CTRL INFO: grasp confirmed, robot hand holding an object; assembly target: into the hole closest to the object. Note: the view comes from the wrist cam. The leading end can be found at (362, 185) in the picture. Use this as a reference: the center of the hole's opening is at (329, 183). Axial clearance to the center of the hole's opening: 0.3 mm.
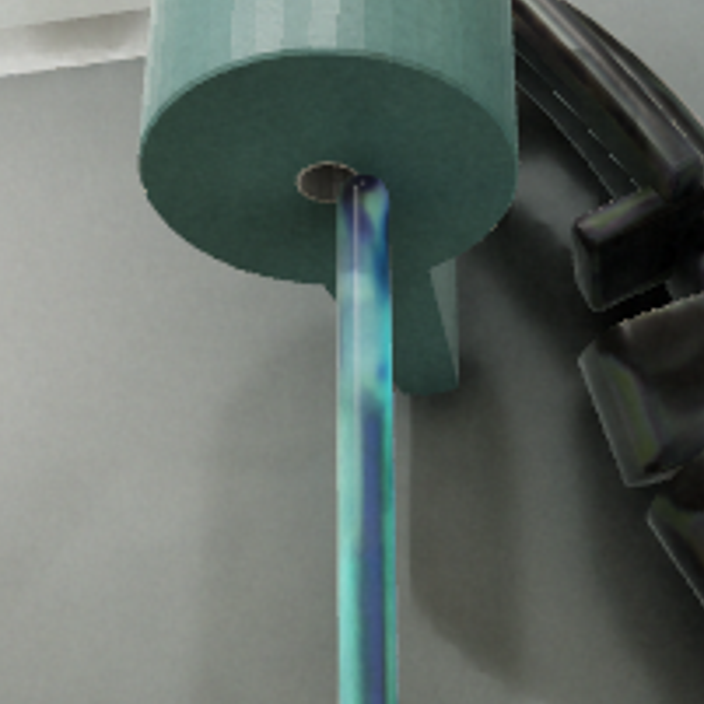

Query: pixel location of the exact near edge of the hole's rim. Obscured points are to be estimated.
(329, 164)
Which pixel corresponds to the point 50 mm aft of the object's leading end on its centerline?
(366, 529)
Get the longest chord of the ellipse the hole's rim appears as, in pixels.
60 px
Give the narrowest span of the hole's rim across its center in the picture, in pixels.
36 px
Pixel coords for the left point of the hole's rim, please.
(299, 182)
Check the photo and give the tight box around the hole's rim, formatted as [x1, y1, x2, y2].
[299, 164, 359, 201]
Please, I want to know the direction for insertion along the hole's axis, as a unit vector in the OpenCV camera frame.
[0.00, -0.91, 0.42]
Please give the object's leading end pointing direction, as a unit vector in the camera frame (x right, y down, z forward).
[-0.01, -0.94, 0.34]
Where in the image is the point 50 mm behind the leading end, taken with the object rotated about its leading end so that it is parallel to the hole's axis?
(360, 517)
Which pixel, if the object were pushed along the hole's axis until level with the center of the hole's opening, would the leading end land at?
(362, 183)
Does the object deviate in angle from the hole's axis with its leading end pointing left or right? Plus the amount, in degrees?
left, 1 deg
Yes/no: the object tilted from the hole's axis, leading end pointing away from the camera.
no
